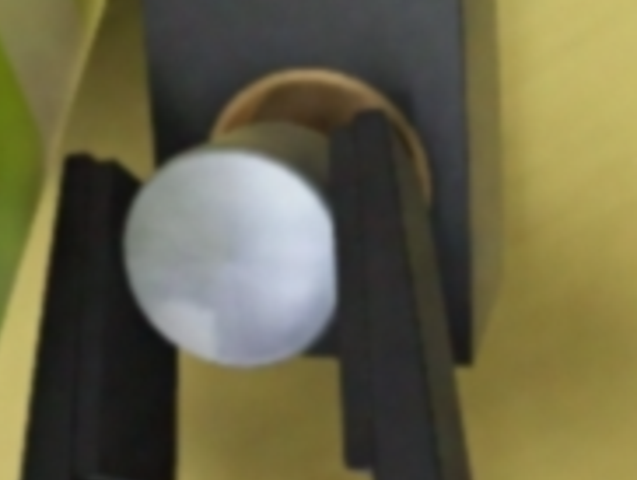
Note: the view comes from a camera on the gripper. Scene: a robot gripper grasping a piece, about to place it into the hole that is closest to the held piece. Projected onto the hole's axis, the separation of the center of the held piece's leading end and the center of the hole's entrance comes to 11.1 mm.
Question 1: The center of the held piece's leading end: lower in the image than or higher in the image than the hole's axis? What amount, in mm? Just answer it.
Lower, 2.2 mm
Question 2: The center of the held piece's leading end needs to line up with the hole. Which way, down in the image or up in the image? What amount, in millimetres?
Up, 2.2 mm
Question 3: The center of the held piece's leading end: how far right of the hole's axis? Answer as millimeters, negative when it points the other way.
-1.8
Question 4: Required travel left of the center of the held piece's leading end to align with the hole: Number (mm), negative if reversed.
-1.8
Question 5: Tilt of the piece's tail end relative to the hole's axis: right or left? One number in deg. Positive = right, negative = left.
5.0
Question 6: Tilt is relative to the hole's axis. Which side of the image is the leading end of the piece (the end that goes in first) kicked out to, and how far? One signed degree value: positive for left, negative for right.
5.0°
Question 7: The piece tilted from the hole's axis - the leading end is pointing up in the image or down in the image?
Down
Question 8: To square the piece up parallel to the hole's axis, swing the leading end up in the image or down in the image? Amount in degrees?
Up, 6.0 degrees
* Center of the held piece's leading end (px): (277, 220)
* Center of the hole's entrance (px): (313, 184)
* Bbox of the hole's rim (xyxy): [213, 79, 420, 282]
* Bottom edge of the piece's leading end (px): (274, 314)
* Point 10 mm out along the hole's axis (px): (292, 204)
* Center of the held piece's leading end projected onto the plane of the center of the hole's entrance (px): (302, 196)
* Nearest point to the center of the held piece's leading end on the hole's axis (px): (289, 207)
